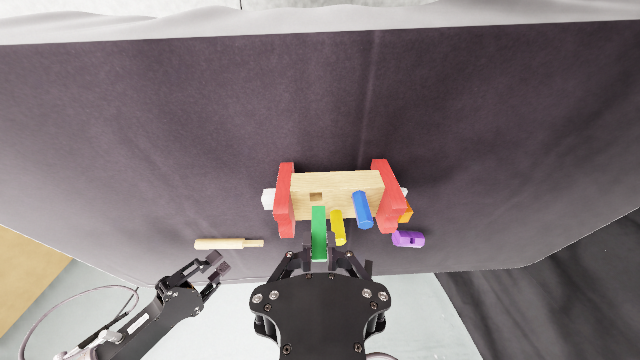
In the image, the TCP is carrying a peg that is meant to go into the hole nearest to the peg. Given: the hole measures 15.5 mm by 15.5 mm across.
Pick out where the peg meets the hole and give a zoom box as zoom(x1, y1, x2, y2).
zoom(280, 180, 380, 280)
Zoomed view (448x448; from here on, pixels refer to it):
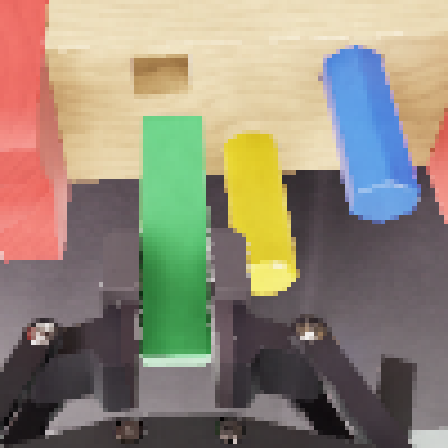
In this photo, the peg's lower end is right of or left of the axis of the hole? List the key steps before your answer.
Leading end at (172, 125), hole at (161, 76)
Gap along the axis ≈ 15.9 mm
Pushed straight in, it lands at (170, 76)
Its miss has a component of 9.2 px right
Scale that way ≈ 3.83 px/mm
Offset = 9.2 / 3.83 = 2.4 mm
Answer: Right
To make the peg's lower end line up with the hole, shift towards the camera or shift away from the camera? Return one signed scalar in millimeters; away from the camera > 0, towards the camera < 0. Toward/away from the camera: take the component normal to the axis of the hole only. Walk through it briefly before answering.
Leading end at (172, 125), hole at (161, 76)
Gap along the axis ≈ 15.9 mm
Pushed straight in, it lands at (170, 76)
Its miss has a component of 0.8 px away from the camera
Scale that way ≈ 2.51 px/mm
Offset = 0.8 / 2.51 = 0.3 mm
Answer: -0.3
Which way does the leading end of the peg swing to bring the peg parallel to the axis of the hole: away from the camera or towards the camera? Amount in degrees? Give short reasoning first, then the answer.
If it were straight, the peg would be seen about 53° from end-on
It's seen about 68° from end-on
Its back end leans 68 - 53 = 15° away from the camera, so its leading end points towards the camera
Answer: 15 degrees away
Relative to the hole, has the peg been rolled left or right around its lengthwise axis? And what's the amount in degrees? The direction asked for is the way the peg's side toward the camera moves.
Unclear from this view: probably between 19 degrees left and 9 degrees right. I'd look again from closer, or from another side.
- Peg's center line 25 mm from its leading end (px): (174, 226)
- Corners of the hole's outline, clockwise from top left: (129, 57), (190, 55), (191, 94), (132, 96)
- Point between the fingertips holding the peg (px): (174, 264)
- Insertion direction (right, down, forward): [-0.04, -0.69, 0.72]
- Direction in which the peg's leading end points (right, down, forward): [-0.02, -0.86, 0.51]
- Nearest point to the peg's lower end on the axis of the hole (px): (163, 125)
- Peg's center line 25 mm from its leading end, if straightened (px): (177, 214)
